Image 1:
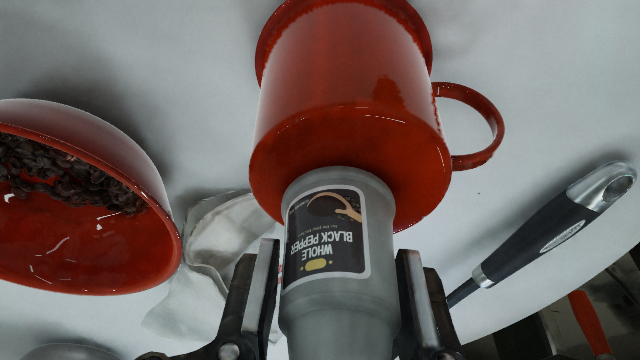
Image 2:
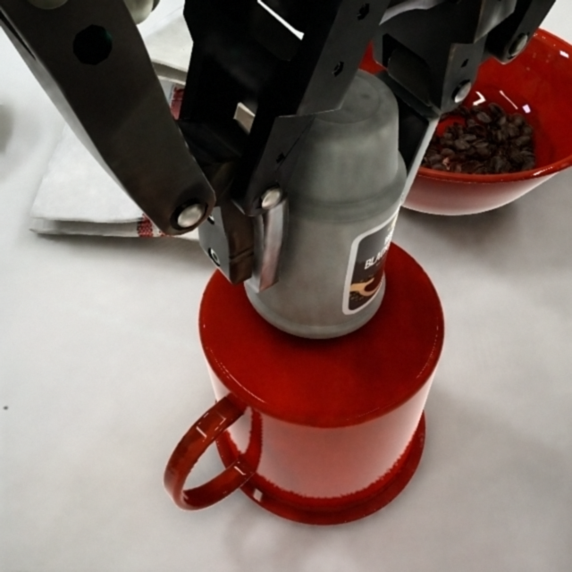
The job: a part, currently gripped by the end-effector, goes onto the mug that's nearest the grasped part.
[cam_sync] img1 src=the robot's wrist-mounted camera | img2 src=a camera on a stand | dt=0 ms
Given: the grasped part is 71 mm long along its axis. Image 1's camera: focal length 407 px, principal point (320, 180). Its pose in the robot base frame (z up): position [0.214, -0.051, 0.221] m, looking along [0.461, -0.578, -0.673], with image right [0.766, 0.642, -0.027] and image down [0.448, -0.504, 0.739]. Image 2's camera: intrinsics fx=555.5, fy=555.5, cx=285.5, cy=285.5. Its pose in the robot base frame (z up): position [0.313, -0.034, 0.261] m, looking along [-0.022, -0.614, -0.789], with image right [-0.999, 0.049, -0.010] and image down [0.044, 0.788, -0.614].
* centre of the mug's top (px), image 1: (348, 188)
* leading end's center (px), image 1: (337, 206)
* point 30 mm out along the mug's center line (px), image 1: (350, 254)
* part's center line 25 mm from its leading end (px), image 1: (338, 258)
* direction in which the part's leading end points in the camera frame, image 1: [0.02, -0.69, 0.72]
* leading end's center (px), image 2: (313, 279)
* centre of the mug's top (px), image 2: (322, 306)
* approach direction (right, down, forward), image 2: [0.01, 0.61, 0.79]
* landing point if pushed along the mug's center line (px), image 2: (313, 285)
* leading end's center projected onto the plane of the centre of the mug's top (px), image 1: (337, 201)

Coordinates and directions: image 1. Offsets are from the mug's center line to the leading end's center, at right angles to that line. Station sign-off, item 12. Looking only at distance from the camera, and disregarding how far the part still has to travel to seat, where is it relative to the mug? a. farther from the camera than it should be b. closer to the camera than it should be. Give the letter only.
a

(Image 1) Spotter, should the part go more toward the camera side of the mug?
Yes

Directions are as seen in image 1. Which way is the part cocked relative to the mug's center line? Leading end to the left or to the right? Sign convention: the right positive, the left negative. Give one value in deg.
-1

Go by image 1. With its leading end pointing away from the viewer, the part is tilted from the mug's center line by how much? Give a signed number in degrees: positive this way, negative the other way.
4

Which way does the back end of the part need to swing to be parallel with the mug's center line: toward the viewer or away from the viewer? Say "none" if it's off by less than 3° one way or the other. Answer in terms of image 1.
away

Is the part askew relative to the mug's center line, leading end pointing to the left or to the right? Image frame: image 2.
left
